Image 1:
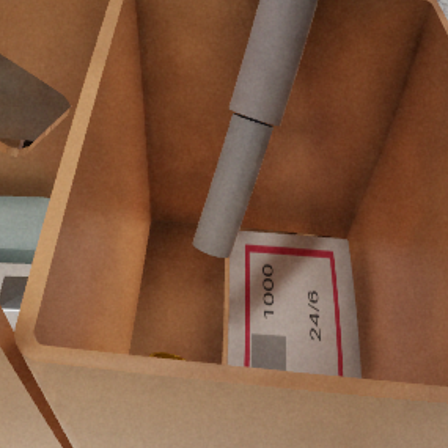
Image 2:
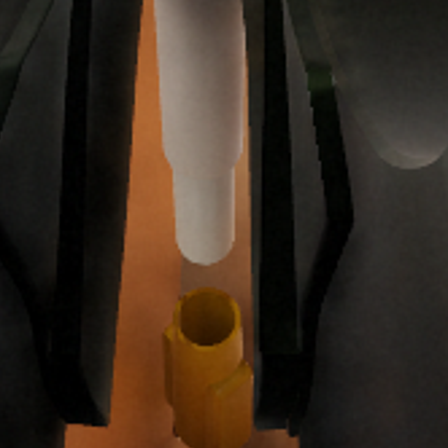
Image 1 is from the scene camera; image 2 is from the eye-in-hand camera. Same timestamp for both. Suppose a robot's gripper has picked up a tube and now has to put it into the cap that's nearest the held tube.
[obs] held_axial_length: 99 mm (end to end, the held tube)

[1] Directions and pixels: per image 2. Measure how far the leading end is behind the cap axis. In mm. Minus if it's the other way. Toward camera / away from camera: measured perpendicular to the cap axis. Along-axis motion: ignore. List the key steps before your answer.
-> Image 2: leading end at [205, 236], cap at [206, 318]
Image 1: leading end at [211, 248], cap at [171, 362]
Let g be the gap along the axis, d the offset away from image 2's camera, and s the offset to the right in image 2
s ≈ -0.1 mm
In image 2 it looks 10.0 mm out along the axis: 0.5 g + 0.86 d = 10.0
In image 1 it looks 22.6 mm out along the axis: 0.93 g + 0.34 d + 0.11 s = 22.6
Solving: g = 25.5 mm, d = -3.2 mm
So: -3.2
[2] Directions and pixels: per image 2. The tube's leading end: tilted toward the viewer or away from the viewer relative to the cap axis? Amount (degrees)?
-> away, 9 degrees
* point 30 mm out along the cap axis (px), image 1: [214, 222]
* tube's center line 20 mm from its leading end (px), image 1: [244, 148]
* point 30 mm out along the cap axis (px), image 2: [206, 193]
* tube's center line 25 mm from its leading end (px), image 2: [203, 146]
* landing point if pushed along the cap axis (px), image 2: [205, 340]
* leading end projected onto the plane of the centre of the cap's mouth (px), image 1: [174, 369]
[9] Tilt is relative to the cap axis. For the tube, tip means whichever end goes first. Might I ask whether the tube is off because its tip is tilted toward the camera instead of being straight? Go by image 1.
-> No
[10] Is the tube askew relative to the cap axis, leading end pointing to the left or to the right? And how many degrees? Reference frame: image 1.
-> left, 2 degrees
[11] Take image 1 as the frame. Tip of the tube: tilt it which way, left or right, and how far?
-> 2° to the right
